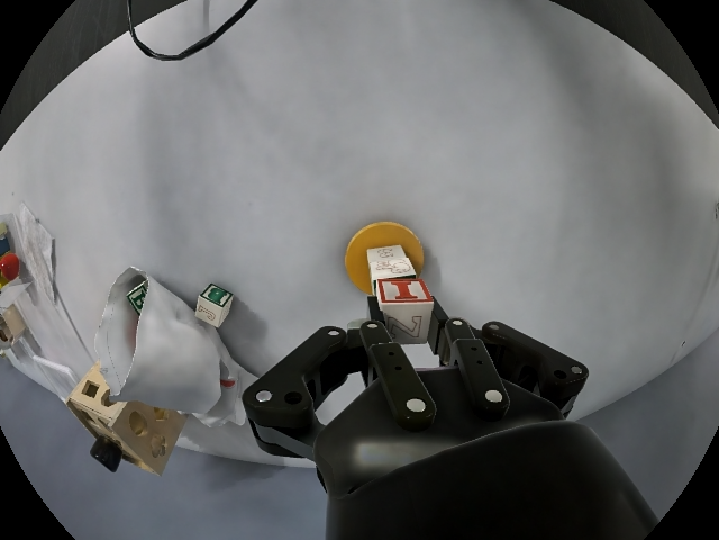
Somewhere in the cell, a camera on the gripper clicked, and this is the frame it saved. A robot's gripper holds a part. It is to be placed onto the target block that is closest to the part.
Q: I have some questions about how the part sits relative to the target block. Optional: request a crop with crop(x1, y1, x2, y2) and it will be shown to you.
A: crop(350, 210, 470, 330)
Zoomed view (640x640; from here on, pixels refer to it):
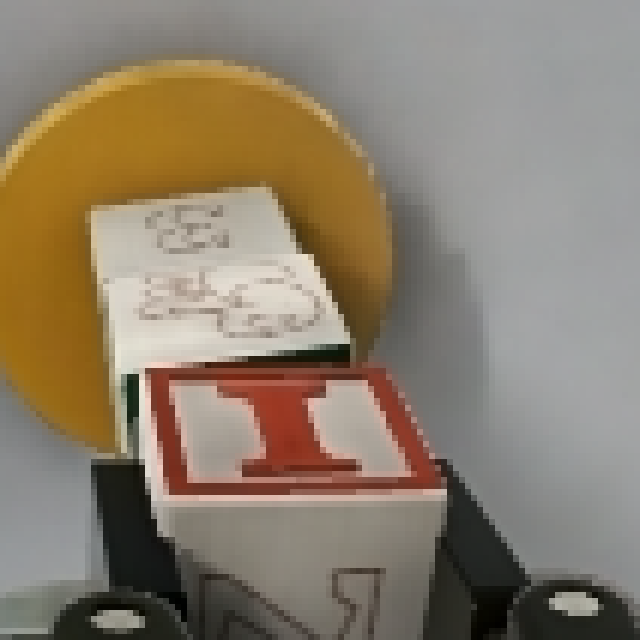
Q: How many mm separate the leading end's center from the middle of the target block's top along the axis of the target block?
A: 7.9 mm
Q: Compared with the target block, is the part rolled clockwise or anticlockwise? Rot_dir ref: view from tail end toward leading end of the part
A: Clockwise
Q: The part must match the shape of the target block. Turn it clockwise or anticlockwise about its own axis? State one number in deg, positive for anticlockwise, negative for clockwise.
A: +8
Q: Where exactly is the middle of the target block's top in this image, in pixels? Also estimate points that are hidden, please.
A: (246, 459)
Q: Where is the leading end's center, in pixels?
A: (256, 474)
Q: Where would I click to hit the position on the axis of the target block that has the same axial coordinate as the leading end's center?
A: (254, 491)
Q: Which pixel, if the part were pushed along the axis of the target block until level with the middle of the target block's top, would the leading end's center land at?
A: (247, 442)
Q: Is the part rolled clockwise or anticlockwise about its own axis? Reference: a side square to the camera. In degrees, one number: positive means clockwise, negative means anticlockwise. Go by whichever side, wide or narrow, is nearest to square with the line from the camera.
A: +18
